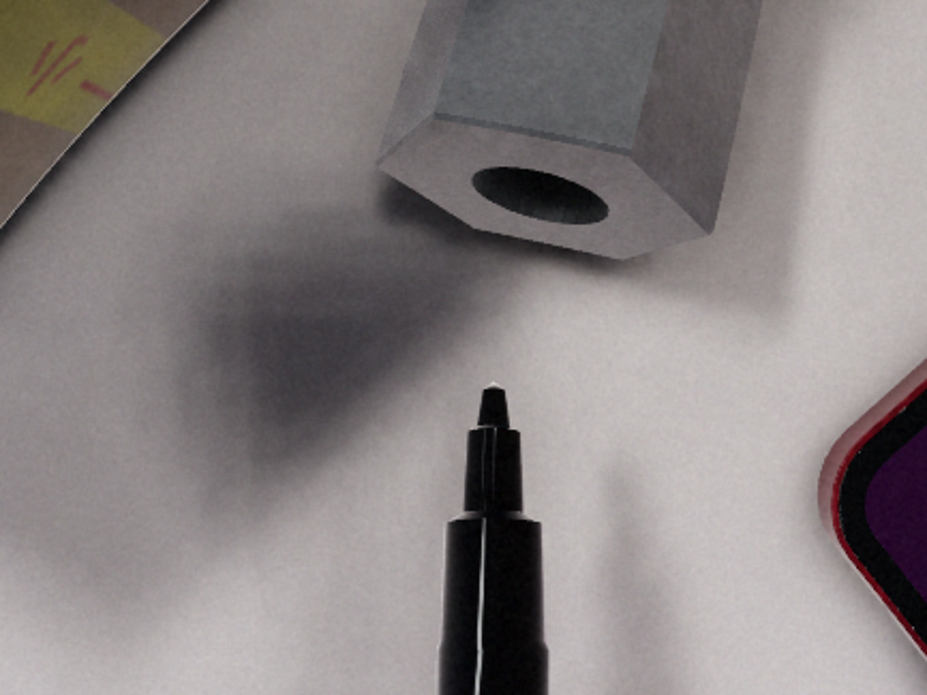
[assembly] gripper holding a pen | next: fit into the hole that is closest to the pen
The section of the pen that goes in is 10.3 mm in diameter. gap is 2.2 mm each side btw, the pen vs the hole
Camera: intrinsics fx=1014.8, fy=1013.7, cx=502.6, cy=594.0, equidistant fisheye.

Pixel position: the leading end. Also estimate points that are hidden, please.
x=493, y=381
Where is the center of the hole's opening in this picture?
x=540, y=197
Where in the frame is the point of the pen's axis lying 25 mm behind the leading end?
x=493, y=620
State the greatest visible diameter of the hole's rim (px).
142 px
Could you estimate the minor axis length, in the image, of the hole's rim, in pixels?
47 px
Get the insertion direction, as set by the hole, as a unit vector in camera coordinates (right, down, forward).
[0.24, -0.97, -0.04]
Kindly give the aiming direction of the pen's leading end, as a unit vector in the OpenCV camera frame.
[0.00, -1.00, 0.03]
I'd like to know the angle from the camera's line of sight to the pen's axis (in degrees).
76 deg
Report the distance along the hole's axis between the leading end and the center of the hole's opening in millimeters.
19.9 mm
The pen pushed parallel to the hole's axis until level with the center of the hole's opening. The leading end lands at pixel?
x=539, y=208
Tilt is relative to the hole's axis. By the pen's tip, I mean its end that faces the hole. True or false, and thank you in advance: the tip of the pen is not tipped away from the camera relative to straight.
False
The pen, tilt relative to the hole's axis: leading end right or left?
Left
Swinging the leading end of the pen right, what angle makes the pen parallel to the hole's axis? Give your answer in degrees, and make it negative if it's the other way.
14
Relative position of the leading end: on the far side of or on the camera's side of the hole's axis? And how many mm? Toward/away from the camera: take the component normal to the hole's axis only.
Far side, 3.6 mm
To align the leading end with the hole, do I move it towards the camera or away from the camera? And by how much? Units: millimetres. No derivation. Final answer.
Towards, 3.6 mm
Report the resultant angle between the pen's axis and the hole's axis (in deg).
15 deg
